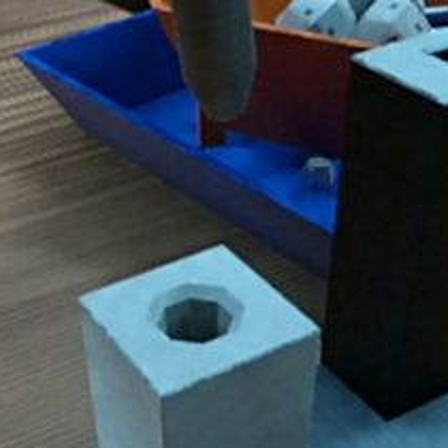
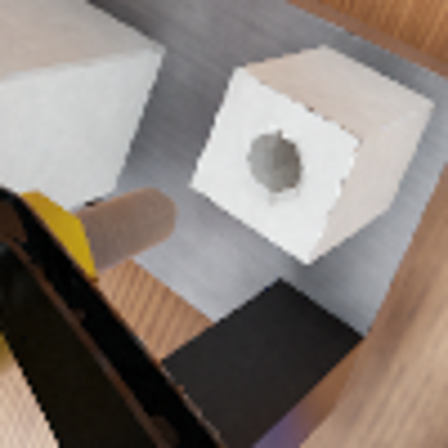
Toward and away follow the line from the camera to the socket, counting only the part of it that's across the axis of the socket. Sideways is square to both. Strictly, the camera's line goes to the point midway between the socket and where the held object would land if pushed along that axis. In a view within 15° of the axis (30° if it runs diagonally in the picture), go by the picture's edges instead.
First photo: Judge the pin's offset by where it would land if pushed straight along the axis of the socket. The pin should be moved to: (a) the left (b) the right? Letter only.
a

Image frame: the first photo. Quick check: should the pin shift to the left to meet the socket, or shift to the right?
It should shift to the left.

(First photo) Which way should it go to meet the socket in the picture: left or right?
Left

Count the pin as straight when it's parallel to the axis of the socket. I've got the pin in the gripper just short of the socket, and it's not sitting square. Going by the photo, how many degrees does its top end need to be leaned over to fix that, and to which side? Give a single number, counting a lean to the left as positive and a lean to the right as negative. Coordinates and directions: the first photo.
-8°

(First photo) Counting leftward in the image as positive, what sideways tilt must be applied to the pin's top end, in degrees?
-8°
